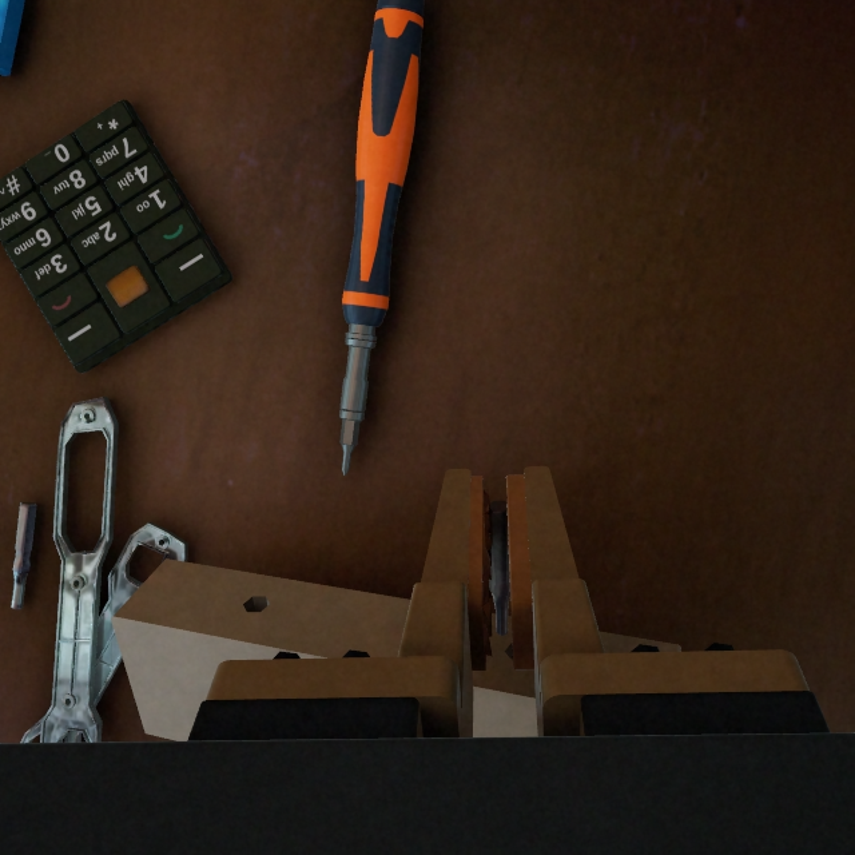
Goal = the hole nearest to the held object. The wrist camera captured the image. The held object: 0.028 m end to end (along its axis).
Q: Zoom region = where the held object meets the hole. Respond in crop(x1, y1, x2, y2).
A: crop(400, 490, 630, 720)
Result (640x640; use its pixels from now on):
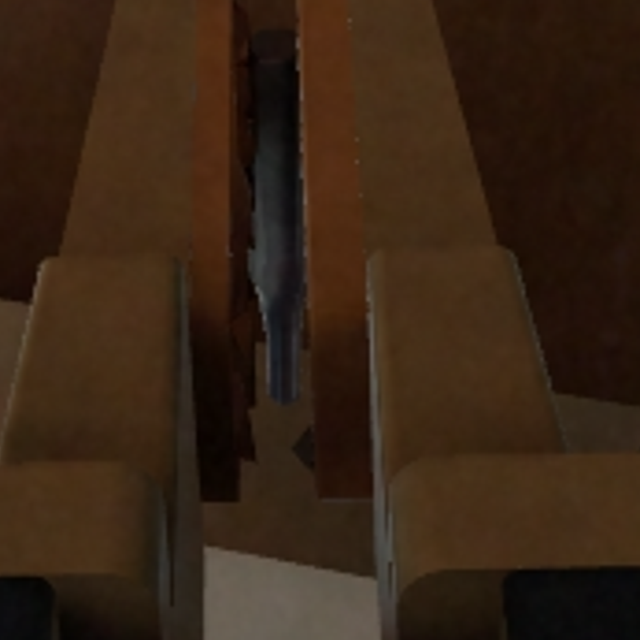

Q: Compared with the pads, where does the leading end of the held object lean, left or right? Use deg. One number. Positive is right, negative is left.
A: -1

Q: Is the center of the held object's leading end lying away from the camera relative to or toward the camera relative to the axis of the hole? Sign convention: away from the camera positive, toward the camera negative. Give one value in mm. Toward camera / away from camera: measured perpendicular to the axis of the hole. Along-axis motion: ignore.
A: -1.9

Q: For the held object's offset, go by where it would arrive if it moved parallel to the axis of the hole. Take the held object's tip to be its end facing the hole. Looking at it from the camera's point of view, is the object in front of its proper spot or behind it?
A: front

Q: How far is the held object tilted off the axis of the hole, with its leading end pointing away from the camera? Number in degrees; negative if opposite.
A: -1

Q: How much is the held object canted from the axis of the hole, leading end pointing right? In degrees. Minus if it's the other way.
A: 0
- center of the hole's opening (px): (332, 448)
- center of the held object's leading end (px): (285, 396)
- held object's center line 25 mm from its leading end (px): (276, 84)
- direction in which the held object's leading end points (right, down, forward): [0.06, 0.88, 0.48]
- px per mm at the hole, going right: 14.7
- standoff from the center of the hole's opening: 6.4 mm
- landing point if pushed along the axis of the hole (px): (287, 469)
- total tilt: 1 deg
